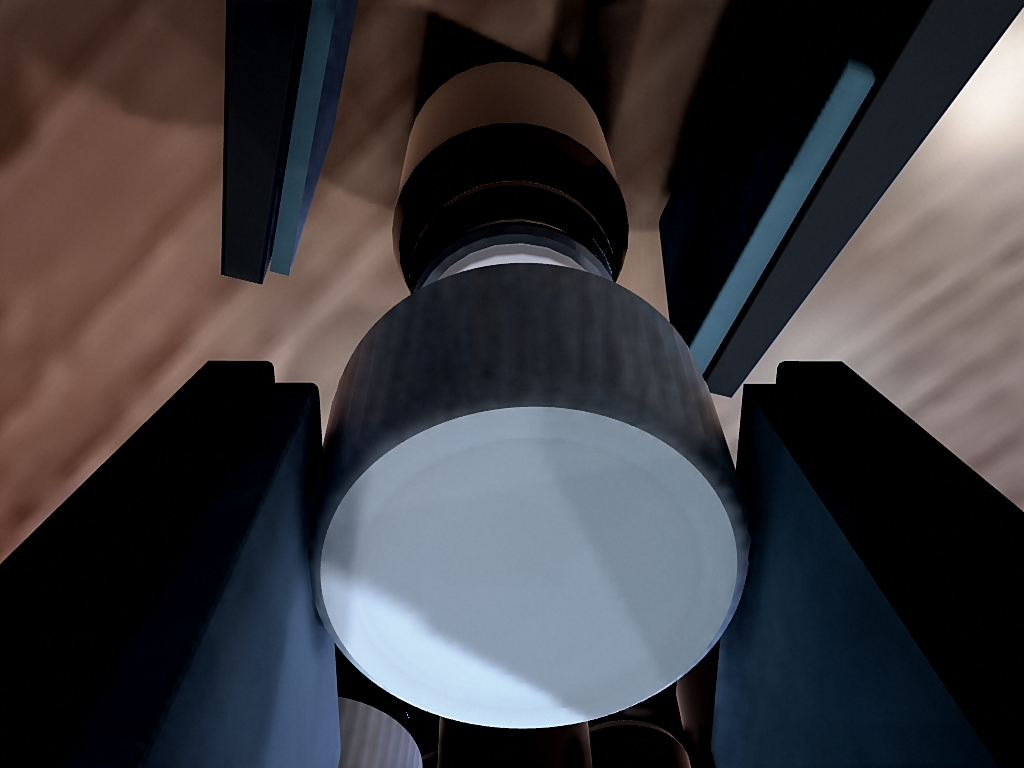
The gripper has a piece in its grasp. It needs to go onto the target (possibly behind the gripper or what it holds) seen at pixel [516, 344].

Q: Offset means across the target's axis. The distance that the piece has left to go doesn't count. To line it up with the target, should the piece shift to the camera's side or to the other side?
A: the other side
